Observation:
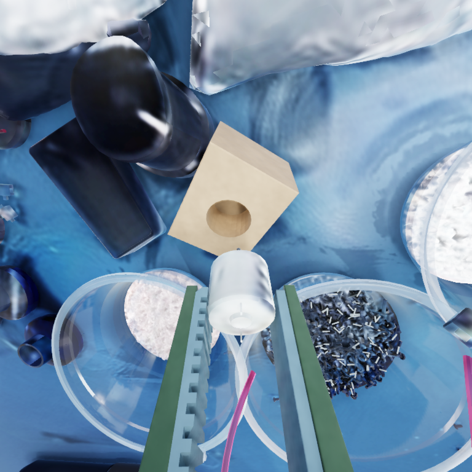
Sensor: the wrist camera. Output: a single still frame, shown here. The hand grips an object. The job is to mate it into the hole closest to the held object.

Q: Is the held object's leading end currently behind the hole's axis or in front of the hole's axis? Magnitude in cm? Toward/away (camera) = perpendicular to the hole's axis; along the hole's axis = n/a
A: In front, 0.09 cm
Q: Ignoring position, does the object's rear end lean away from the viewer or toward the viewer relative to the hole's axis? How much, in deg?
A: Toward, 1.6°
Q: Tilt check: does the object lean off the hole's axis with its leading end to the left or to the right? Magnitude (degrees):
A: Left, 3.9°
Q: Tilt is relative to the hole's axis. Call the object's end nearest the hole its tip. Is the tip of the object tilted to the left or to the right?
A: The tip is tilted to the left.
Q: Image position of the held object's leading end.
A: [238, 249]
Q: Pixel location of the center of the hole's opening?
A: [228, 219]
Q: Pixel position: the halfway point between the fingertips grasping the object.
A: [240, 306]
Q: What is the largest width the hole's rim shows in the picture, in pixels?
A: 45 px
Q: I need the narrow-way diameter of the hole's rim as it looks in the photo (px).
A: 37 px
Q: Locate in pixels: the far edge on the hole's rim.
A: [227, 237]
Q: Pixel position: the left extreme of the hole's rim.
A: [206, 217]
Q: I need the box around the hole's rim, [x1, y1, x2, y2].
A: [206, 199, 251, 237]
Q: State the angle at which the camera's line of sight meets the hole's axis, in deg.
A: 35.2°
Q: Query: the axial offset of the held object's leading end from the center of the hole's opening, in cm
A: 2.43 cm
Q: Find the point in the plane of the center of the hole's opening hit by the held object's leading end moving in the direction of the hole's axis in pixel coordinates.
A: [240, 219]
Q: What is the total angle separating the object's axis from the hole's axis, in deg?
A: 4.3°
